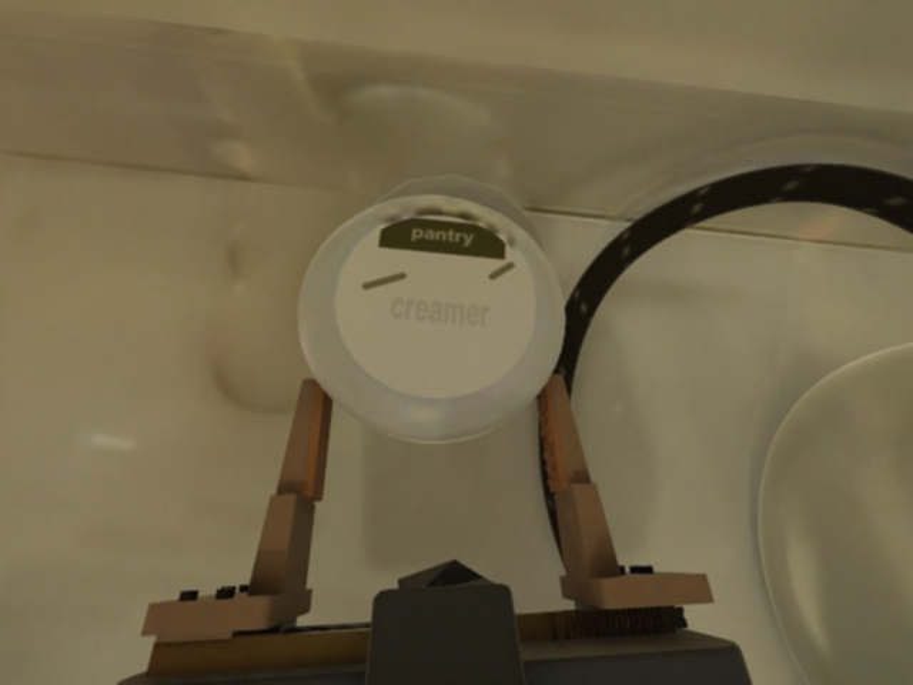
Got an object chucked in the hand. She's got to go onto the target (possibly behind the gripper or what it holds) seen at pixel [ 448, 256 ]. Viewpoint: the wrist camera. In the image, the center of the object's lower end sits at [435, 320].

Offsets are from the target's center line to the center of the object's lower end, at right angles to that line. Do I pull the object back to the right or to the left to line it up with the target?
right
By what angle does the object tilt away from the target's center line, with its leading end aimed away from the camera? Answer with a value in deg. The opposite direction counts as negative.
0.6
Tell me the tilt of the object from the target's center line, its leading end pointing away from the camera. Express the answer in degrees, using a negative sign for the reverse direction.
0.6
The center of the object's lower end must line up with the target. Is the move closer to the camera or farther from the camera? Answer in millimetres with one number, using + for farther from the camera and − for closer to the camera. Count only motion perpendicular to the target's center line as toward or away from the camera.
31
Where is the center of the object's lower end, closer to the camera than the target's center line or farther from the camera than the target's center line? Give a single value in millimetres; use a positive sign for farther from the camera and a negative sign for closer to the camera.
-31
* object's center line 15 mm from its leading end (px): [436, 304]
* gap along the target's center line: 6 mm
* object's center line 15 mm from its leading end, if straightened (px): [436, 303]
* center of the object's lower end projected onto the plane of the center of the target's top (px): [435, 326]
